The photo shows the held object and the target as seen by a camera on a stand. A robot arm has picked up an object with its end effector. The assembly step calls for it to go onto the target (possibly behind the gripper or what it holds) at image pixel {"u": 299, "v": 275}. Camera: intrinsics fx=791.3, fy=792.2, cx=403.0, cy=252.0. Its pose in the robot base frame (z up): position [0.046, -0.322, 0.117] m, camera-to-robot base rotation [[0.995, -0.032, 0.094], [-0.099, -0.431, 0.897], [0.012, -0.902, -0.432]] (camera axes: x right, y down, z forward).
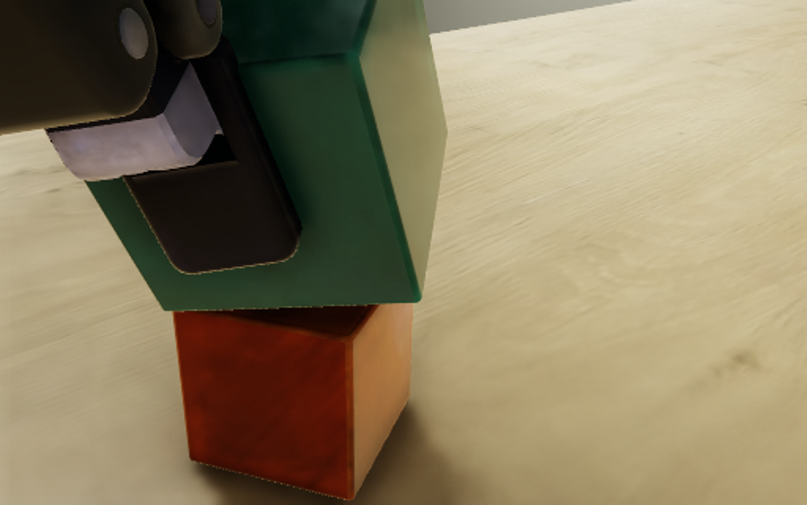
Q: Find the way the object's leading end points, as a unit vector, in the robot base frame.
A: [0.24, 0.29, -0.93]
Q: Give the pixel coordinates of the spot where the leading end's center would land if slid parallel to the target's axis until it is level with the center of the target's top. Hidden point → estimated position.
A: (318, 275)
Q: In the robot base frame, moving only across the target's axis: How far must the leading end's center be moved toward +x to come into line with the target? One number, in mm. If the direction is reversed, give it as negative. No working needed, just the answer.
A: -3.9
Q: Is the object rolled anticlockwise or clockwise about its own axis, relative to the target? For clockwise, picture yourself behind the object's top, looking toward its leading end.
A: anticlockwise
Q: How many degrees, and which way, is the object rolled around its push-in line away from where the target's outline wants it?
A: 9° counterclockwise.
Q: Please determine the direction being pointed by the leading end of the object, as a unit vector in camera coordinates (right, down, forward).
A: [0.19, 0.70, 0.68]
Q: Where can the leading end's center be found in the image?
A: (315, 217)
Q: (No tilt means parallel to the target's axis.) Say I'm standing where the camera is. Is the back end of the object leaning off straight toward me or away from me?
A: Toward
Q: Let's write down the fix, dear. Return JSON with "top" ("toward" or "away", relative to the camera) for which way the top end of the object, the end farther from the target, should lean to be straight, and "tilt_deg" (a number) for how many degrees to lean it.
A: {"top": "away", "tilt_deg": 17}
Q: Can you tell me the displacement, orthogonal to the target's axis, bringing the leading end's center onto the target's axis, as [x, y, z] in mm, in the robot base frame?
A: [-3.9, 0.4, 0.0]
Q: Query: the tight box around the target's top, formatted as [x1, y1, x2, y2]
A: [166, 227, 416, 338]
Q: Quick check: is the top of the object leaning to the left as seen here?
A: Yes.
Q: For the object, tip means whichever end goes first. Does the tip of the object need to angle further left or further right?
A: Further left
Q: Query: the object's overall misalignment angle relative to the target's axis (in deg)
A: 22°
